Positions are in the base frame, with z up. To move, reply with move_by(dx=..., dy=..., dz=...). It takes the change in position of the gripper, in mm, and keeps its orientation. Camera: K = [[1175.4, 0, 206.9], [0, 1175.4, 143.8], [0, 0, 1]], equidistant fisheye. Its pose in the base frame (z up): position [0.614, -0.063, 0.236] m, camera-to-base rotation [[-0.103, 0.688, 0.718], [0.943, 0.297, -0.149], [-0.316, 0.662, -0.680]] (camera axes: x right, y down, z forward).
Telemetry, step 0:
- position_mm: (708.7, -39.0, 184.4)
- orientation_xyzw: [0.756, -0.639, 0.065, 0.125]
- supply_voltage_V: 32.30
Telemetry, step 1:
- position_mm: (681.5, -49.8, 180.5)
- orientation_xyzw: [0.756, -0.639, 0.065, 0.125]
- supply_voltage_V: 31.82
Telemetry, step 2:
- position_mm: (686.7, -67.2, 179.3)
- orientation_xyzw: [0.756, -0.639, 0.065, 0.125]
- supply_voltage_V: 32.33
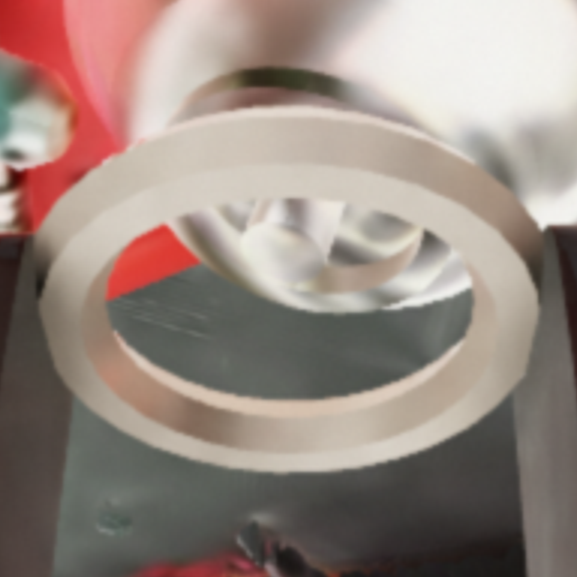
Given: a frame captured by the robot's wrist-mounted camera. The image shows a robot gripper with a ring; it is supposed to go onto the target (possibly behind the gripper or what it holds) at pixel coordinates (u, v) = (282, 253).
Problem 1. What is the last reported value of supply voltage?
32.33 V

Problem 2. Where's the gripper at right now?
(686.7, -67.2, 179.3)

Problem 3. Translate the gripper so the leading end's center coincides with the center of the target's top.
move_by(dx=10.1, dy=-2.3, dz=-11.5)
